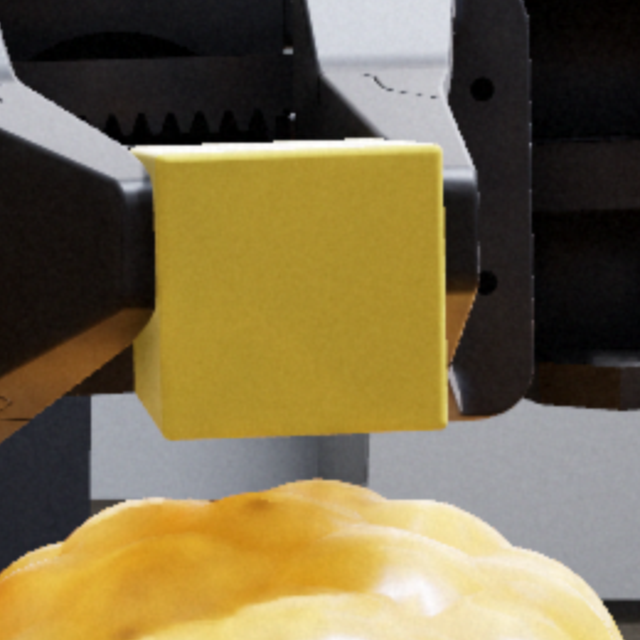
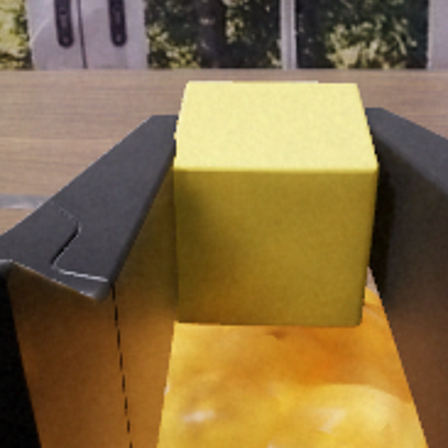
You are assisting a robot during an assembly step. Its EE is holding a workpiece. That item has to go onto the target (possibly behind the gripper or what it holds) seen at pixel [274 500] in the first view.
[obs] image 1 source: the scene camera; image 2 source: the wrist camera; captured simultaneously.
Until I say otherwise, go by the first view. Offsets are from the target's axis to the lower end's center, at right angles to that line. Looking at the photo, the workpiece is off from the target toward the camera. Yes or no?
Yes
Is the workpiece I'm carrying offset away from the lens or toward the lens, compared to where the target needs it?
It's offset toward the lens.
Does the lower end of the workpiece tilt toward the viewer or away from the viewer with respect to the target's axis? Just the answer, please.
Toward
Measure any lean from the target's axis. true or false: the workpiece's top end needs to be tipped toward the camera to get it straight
true
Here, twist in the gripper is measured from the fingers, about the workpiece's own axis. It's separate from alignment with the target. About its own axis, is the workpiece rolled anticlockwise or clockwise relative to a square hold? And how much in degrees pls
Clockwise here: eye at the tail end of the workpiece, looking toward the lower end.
Clockwise, 5.5°
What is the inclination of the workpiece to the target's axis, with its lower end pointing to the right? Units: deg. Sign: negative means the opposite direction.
+2.7
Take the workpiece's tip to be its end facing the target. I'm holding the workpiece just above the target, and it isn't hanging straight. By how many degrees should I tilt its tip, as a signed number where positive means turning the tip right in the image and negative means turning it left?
-2.7°
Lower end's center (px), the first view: [281, 412]
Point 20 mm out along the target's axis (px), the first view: [279, 293]
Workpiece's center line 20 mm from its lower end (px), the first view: [275, 196]
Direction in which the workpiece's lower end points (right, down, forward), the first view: [0.03, 1.00, 0.06]
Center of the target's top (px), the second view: [267, 336]
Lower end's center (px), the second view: [268, 272]
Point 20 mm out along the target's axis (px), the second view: [268, 215]
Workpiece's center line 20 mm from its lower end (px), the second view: [272, 150]
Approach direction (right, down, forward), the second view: [0.05, 0.96, 0.29]
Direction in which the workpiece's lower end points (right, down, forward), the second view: [0.04, 0.91, 0.40]
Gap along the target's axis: 9 mm
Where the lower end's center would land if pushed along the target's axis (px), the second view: [268, 326]
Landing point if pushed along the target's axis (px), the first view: [278, 510]
